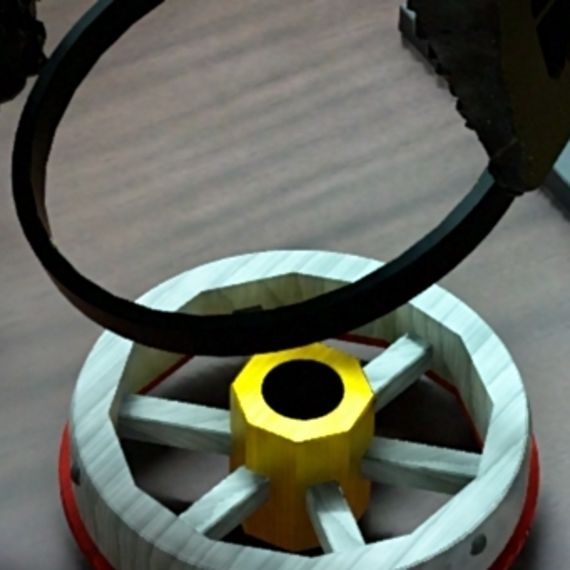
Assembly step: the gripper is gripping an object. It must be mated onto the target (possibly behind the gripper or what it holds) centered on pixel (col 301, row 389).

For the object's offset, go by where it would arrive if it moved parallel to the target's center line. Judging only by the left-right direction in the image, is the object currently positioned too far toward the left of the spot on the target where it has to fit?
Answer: Yes

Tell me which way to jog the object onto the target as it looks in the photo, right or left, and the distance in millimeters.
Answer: Right, 3.6 millimeters

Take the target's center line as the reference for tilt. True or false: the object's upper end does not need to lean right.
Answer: false

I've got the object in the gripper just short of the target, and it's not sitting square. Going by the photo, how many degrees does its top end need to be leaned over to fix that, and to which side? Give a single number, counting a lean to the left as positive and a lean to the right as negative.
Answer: -19°

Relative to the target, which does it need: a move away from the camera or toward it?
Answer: toward

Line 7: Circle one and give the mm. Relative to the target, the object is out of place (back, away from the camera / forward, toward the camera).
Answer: Back, away from the camera, 4.3 mm

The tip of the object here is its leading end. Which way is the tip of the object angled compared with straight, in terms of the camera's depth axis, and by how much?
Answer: Away from the camera, 7°

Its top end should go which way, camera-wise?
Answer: Away from the camera.
